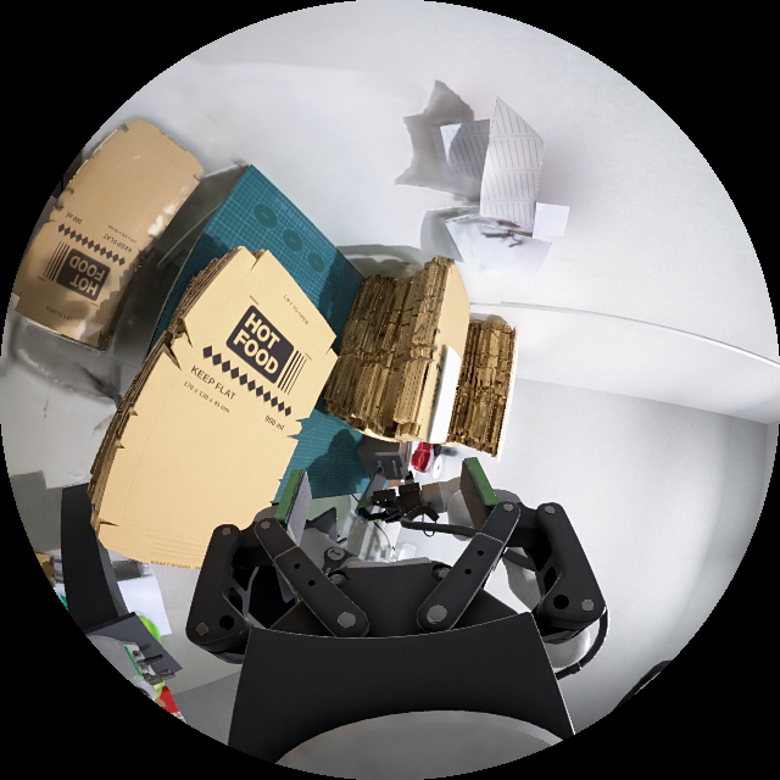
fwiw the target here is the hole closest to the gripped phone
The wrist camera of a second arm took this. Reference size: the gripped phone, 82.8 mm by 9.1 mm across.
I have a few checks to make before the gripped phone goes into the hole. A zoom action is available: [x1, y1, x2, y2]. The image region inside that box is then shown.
[310, 430, 440, 560]
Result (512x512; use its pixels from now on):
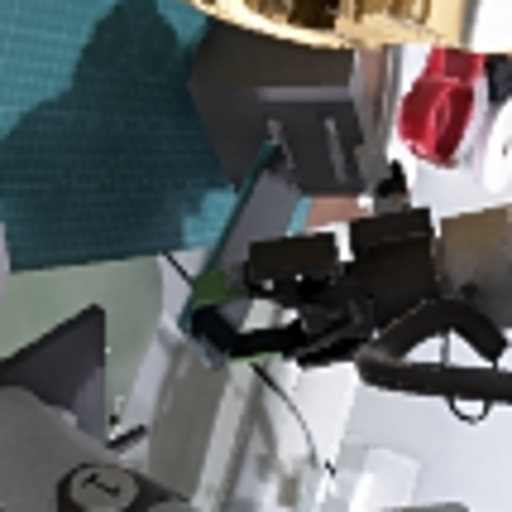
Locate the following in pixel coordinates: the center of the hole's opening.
(284, 151)
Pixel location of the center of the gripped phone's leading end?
(286, 164)
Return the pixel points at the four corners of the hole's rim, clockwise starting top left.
(266, 119), (279, 119), (301, 181), (289, 181)
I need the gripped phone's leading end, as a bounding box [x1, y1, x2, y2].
[269, 137, 301, 190]
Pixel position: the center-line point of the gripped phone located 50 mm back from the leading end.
(261, 217)
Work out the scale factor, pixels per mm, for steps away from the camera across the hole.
0.7
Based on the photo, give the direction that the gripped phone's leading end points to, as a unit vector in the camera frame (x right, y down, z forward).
[0.36, -0.63, 0.69]
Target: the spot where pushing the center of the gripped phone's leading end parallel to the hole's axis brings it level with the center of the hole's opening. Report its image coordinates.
(288, 154)
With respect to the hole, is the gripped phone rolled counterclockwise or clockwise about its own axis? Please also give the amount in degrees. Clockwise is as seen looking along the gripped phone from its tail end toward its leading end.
Counterclockwise, 2°
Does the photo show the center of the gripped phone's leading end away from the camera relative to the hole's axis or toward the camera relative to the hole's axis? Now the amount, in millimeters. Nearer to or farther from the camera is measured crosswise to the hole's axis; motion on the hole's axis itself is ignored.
Unclear from this view: probably between 4 mm toward and 24 mm away. I'd look again from closer, or from another side.
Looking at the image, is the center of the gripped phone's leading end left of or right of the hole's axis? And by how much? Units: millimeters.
Can't tell exactly from this view: somewhere between 5 mm left and 11 mm right. A closer look or another angle would help.
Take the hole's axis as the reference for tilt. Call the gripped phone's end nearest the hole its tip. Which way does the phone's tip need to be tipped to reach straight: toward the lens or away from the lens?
Away from the lens, by 5°.
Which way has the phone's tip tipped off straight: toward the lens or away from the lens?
Toward the lens, by 5°.
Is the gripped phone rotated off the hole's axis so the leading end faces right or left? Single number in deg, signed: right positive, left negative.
13
